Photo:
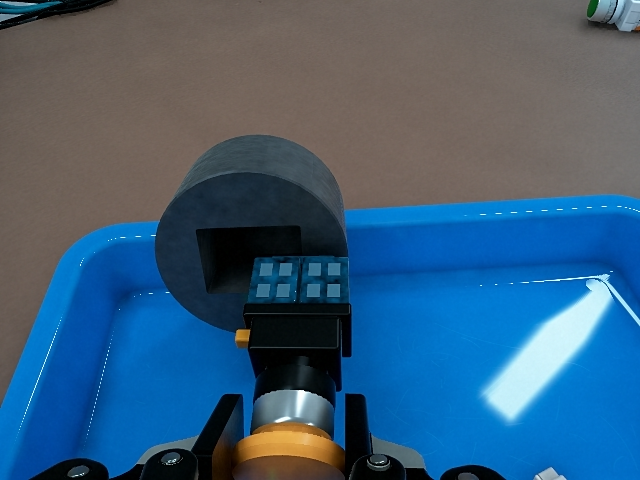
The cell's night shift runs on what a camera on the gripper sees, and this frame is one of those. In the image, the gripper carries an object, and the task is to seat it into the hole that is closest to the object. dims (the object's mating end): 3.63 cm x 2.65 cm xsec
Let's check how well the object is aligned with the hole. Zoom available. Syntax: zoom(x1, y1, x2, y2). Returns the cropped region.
zoom(190, 130, 540, 480)
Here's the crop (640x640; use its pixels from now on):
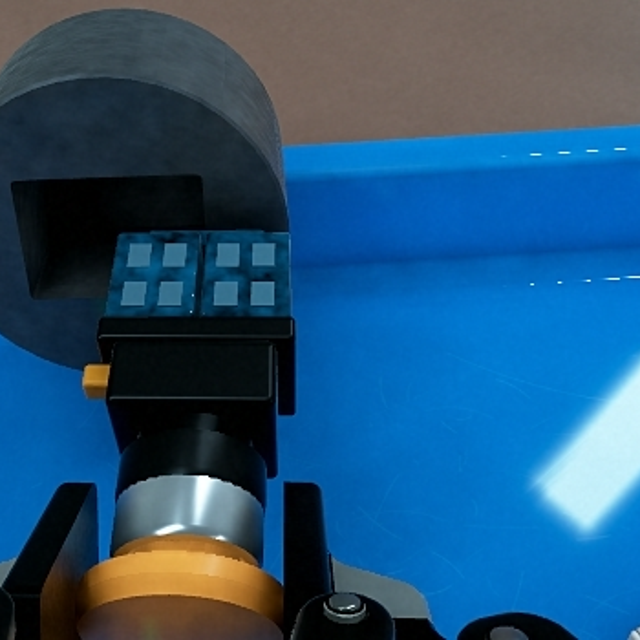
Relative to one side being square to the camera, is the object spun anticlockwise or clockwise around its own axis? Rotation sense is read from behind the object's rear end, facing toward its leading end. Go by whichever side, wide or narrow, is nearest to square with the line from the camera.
anticlockwise
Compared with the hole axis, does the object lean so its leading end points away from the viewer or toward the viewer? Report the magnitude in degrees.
toward, 17°
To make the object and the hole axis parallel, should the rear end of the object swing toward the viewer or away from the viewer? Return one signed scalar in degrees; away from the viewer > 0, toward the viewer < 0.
-17
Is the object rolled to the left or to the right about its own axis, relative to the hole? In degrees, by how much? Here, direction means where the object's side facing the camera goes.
0°
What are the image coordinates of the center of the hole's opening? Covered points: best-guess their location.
[113, 239]
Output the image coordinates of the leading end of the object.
[209, 254]
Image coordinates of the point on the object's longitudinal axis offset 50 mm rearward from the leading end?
[193, 470]
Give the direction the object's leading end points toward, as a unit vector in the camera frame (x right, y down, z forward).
[0.04, -0.72, 0.69]
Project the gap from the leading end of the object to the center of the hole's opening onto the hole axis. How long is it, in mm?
3 mm
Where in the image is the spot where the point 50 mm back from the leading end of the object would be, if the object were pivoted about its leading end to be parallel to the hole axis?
[201, 416]
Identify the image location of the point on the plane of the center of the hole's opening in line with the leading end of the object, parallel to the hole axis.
[209, 246]
